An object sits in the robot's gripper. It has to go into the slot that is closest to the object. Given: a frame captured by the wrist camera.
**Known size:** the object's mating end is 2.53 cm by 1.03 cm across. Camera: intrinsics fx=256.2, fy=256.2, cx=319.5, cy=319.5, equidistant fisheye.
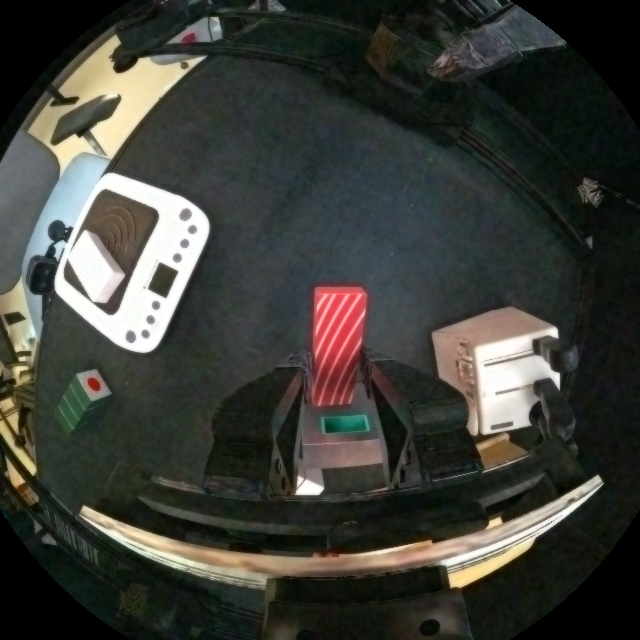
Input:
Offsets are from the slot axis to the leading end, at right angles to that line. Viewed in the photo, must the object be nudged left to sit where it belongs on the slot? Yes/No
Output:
No

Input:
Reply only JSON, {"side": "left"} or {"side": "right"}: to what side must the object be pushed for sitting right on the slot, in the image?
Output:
{"side": "right"}

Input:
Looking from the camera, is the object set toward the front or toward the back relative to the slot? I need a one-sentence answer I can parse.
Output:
It is set toward the back.

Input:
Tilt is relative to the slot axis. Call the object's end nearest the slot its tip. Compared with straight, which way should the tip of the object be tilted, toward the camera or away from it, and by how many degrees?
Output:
Away from the camera, 4°

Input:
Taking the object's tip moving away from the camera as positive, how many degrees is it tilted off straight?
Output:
-4°
